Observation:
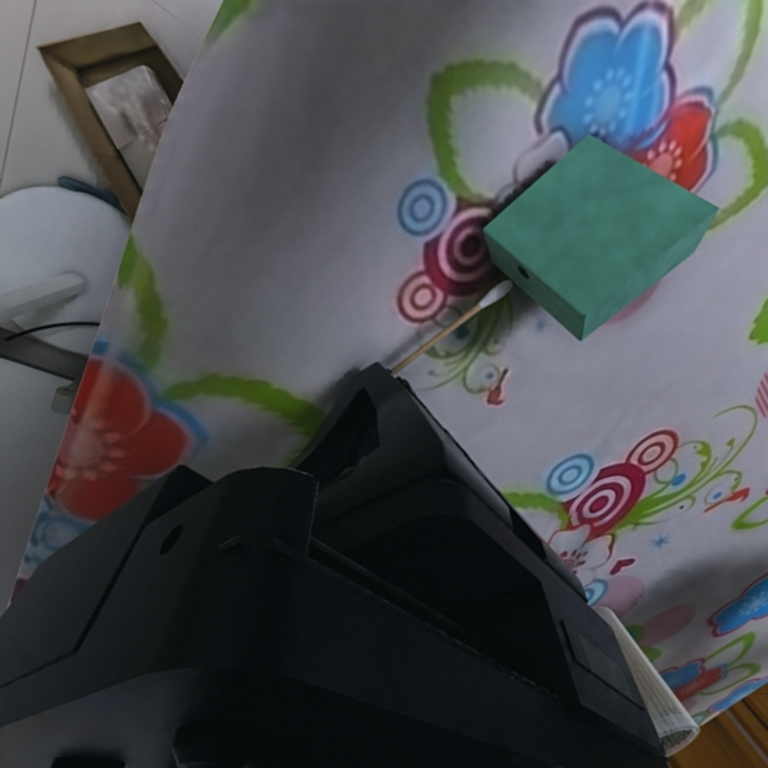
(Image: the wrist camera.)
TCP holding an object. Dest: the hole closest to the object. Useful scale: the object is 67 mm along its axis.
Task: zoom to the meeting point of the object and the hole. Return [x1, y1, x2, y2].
[430, 250, 550, 370]
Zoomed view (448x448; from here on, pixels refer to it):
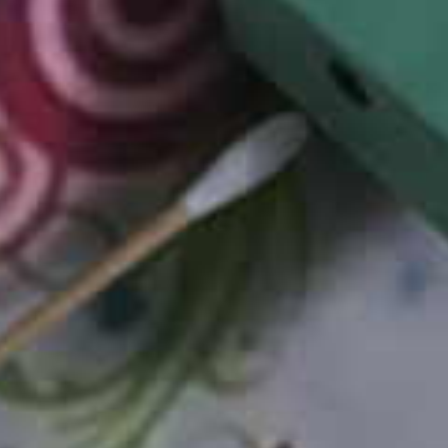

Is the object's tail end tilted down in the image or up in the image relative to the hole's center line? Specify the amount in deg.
up, 3°

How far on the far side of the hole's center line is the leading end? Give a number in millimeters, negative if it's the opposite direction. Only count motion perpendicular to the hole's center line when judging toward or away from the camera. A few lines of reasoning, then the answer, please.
Leading end at (305, 119), hole at (348, 83)
Gap along the axis ≈ 2.8 mm
Pushed straight in, it lands at (332, 96)
Its miss has a component of 19.8 px farther from the camera
Scale that way ≈ 3.51 px/mm
Offset = 19.8 / 3.51 = 5.6 mm
Answer: 5.6

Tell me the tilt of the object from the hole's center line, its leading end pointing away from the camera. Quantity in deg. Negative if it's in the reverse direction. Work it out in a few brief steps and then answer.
If it were straight, the object would be seen about 76° from end-on
It's seen about 81° from end-on
Its tail end leans 81 - 76 = 5° farther from the camera, so its leading end points closer to the camera
Answer: -5

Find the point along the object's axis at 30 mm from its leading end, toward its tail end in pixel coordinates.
(20, 335)

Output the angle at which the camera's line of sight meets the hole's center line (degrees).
74°

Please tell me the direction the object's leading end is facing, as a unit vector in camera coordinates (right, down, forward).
[0.78, -0.58, -0.24]

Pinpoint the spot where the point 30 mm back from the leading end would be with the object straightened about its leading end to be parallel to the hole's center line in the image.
(32, 351)
